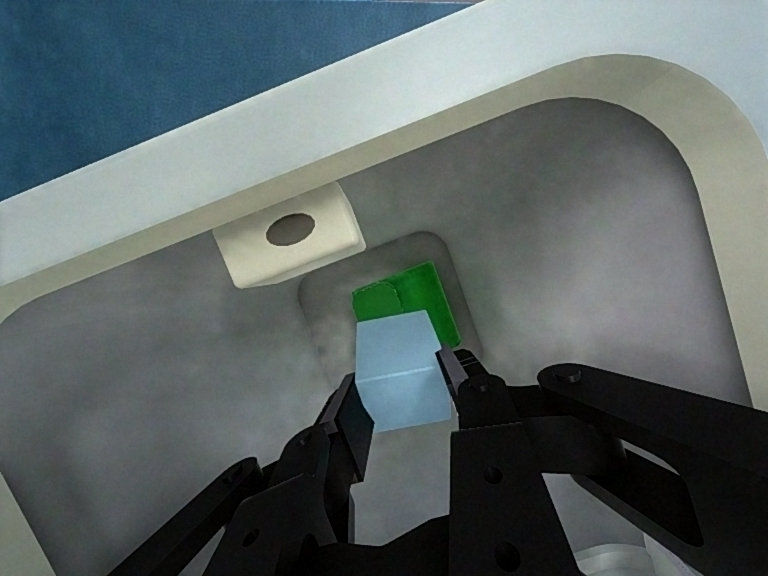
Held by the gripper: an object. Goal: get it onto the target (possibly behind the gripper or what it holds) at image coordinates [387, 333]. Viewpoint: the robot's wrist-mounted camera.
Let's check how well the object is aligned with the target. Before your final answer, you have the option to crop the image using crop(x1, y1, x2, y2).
crop(280, 210, 500, 430)
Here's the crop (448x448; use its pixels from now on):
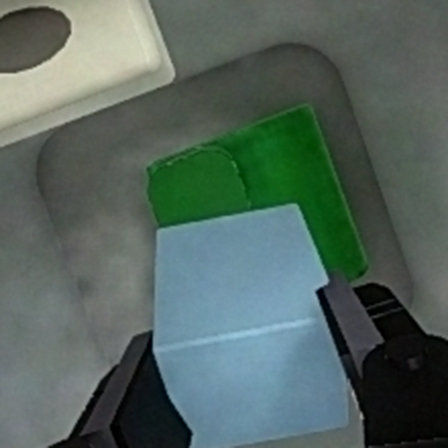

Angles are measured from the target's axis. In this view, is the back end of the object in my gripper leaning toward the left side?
No

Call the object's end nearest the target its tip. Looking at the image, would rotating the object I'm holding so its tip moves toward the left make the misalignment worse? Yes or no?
Yes

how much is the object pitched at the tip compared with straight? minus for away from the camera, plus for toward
+24.6°

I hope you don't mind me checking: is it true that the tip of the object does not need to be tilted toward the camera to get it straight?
Yes

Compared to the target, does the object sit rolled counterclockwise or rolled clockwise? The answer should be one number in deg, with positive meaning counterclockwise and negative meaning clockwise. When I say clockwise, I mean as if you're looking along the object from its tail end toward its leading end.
-10.3

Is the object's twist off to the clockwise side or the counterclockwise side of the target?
clockwise

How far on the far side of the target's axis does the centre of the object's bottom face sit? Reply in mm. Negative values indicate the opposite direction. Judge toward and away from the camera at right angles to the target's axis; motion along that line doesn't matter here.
0

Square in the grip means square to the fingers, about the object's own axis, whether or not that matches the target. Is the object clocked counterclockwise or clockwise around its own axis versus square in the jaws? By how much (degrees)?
Clockwise, 10.7°
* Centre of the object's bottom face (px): [236, 267]
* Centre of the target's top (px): [218, 251]
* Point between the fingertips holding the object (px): [251, 355]
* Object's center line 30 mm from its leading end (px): [253, 362]
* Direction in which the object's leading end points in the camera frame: [-0.08, -0.49, 0.87]
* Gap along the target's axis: 17 mm
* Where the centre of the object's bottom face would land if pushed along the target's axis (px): [234, 249]
